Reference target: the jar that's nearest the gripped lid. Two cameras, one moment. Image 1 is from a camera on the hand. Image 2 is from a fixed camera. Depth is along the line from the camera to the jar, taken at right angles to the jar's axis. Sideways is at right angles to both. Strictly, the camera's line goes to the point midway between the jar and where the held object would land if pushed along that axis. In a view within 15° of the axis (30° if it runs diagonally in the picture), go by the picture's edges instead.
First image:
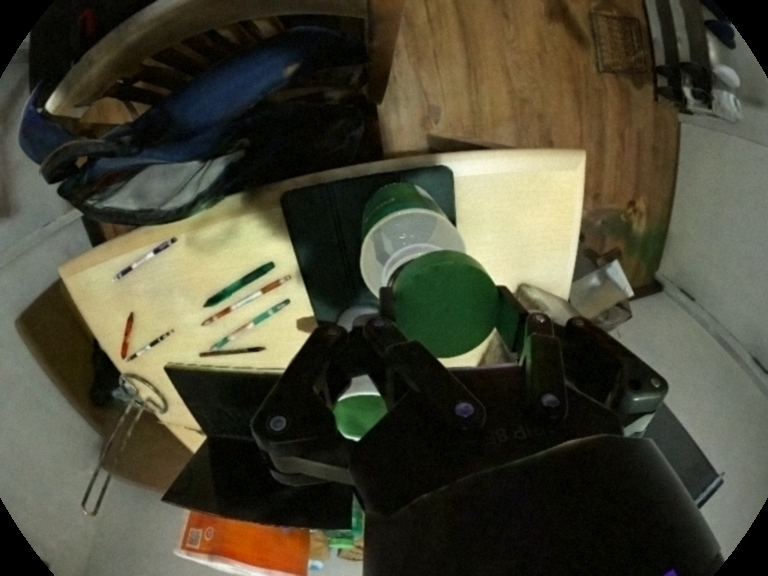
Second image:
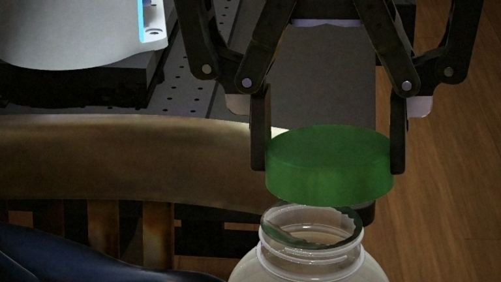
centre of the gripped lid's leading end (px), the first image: (442, 299)
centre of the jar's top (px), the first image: (423, 291)
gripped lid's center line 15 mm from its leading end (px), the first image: (447, 312)
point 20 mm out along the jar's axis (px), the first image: (429, 309)
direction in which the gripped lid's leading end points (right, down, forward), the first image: [0.00, -0.42, 0.91]
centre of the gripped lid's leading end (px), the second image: (329, 181)
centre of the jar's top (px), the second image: (311, 221)
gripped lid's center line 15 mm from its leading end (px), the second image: (329, 151)
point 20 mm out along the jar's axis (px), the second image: (312, 184)
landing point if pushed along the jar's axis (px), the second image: (328, 216)
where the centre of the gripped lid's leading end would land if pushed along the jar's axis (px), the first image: (436, 283)
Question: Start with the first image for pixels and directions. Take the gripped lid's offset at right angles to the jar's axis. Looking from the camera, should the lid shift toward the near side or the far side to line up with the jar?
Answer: Far side
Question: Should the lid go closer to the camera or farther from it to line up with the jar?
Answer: Farther
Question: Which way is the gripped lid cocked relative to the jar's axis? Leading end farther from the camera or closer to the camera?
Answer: farther
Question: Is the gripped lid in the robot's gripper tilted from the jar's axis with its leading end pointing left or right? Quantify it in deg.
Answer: right, 1°
